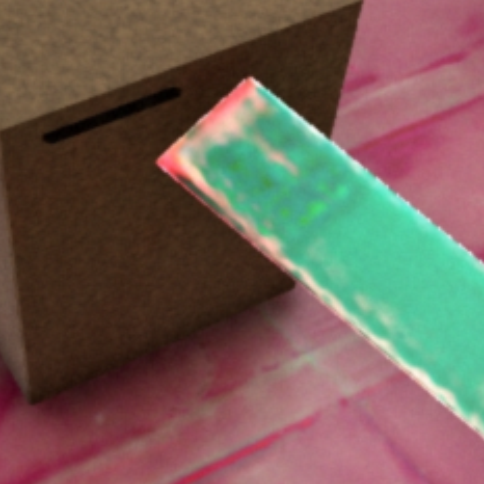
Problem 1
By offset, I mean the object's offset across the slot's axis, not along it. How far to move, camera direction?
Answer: 2.5 mm toward the camera.
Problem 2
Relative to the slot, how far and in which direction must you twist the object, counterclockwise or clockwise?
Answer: Twist it 6.6° clockwise.
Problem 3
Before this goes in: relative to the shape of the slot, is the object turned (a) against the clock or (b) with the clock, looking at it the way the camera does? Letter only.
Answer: a
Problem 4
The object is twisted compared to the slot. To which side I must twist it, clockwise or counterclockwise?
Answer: Clockwise
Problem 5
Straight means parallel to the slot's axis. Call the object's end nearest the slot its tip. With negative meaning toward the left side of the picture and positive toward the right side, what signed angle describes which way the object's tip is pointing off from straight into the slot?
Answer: -17.4°
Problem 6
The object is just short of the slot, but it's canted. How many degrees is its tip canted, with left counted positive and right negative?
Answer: +17.4°
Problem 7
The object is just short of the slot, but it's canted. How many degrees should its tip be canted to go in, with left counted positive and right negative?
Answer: -17.4°
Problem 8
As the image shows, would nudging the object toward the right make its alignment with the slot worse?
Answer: Yes
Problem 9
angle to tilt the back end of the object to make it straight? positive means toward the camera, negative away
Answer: +5.0°
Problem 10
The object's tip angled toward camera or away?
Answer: toward
